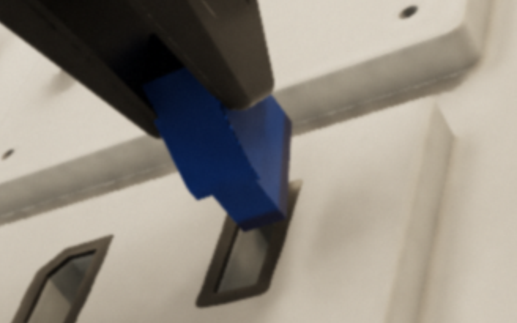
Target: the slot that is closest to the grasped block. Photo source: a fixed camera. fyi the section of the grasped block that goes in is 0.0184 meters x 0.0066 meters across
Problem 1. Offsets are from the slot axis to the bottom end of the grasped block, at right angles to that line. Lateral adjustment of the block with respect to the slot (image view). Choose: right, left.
Left
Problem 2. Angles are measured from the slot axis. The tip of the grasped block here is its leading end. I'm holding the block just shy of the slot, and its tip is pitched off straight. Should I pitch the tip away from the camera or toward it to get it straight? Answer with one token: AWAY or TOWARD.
TOWARD
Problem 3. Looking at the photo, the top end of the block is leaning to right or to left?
left
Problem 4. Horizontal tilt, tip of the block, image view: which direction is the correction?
Left
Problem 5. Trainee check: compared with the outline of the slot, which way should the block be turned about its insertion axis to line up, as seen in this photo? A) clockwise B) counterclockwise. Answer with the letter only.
A
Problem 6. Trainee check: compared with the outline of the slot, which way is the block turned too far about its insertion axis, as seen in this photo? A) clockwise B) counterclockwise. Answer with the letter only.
B
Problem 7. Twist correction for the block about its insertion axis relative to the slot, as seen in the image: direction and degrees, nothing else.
clockwise 6°
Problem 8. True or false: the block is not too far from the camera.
True
